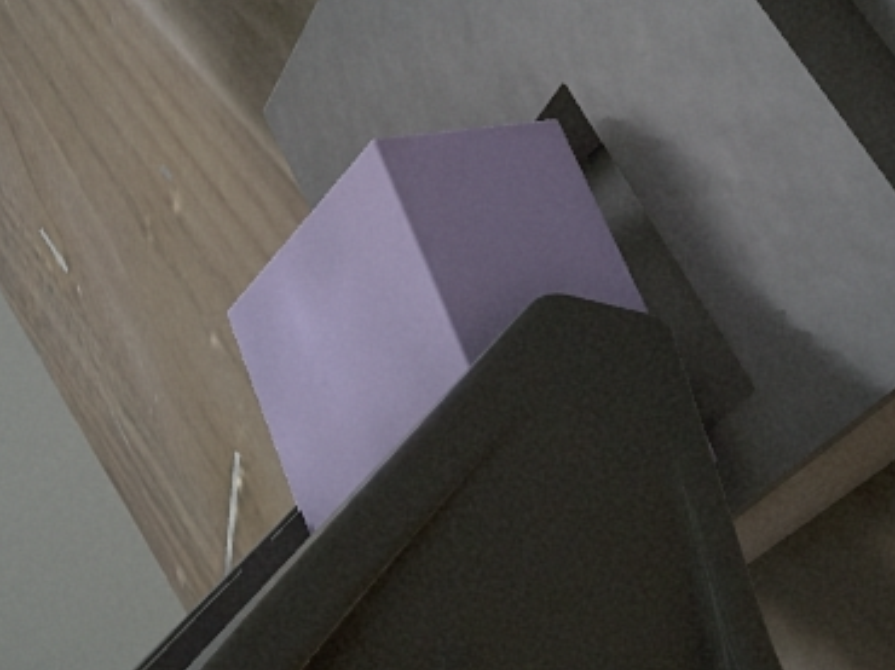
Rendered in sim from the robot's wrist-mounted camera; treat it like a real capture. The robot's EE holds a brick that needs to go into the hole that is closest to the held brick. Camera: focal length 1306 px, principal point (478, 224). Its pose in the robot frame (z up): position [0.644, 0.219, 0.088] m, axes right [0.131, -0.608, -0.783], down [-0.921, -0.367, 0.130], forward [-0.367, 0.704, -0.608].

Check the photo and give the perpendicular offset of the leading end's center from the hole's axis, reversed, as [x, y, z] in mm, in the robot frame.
[1.6, 1.1, 0.0]
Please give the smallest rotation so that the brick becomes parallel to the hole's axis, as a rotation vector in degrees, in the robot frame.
[0, 0, 0]
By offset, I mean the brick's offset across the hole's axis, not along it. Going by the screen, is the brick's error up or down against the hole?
The error is down on the screen.
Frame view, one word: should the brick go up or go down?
up
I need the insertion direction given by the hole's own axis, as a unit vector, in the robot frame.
[0.00, 0.00, -1.00]
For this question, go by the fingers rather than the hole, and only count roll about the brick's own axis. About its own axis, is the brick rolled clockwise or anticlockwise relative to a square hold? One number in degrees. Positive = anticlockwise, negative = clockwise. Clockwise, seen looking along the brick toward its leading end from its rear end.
-1.1
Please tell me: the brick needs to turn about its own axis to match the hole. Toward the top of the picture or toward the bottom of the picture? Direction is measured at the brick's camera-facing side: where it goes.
up
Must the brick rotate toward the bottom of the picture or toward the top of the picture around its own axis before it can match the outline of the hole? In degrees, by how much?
up, 8.0 deg
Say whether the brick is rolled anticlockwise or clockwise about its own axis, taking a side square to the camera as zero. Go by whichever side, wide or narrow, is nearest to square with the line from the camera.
anticlockwise
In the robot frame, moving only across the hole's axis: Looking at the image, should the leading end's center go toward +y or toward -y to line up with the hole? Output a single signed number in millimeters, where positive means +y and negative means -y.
1.1
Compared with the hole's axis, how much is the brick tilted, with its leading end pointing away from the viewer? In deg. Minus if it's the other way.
0.3
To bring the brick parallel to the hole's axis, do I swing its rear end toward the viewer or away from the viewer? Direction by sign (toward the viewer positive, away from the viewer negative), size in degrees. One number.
-0.3
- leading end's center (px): (533, 358)
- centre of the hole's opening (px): (562, 329)
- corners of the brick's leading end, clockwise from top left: (392, 280), (558, 117), (720, 460), (511, 572)
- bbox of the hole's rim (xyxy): [417, 80, 756, 558]
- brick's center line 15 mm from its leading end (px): (397, 392)
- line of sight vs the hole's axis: 49.9 deg
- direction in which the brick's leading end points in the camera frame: [0.78, -0.13, 0.61]
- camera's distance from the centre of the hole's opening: 12.1 cm
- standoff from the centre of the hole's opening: 4.1 mm
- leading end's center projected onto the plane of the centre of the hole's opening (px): (567, 349)
